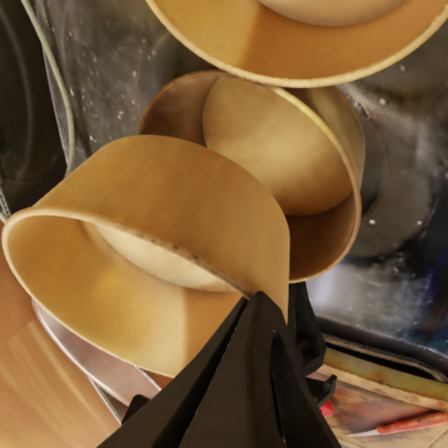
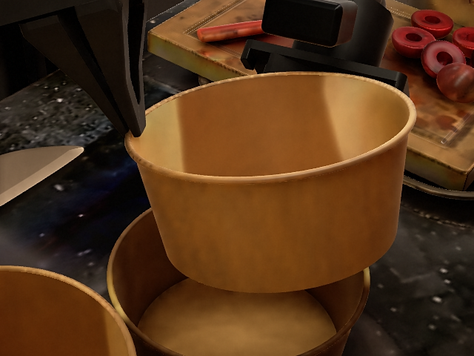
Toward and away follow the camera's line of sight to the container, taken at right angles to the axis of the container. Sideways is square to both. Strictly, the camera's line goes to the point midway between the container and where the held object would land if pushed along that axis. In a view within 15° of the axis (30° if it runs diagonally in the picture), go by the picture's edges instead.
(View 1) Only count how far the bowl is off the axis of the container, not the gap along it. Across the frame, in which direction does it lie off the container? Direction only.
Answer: left

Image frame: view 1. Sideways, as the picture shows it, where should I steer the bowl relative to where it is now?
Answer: Further right

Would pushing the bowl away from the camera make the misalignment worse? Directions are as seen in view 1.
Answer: Yes

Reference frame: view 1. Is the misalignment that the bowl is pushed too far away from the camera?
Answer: Yes

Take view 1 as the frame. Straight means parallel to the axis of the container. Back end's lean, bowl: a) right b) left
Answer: a

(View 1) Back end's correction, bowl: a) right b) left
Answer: b

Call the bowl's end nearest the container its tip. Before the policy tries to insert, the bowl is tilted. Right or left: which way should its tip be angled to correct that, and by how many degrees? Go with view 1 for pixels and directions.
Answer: Right, 15 degrees
